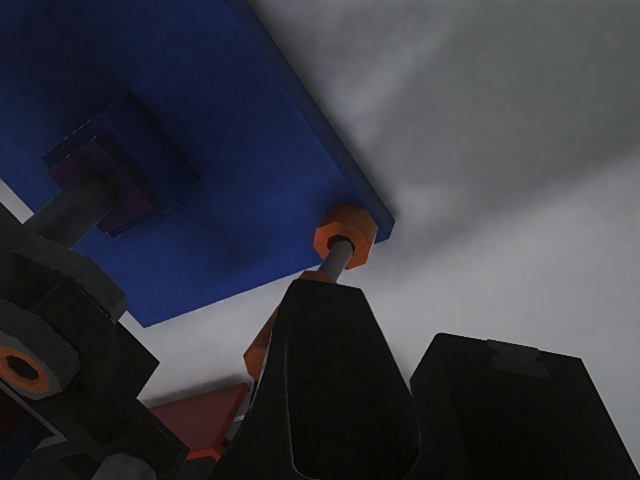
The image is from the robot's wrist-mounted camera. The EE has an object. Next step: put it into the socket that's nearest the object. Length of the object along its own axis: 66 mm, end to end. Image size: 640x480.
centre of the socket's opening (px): [340, 246]
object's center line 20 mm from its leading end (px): [327, 275]
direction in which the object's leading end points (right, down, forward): [0.34, -0.48, 0.81]
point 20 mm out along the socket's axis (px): [323, 283]
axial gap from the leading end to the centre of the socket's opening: 2.8 mm
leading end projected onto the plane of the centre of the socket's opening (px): [348, 239]
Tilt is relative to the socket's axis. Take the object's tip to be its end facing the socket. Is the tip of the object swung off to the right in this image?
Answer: Yes.
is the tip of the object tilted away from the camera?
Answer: yes
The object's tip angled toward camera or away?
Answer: away
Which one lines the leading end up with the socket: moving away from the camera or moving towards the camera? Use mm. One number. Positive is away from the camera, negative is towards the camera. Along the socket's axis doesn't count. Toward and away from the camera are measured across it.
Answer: 4.4
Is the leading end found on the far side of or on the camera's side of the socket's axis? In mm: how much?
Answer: camera's side, 4.4 mm
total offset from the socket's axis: 4.6 mm
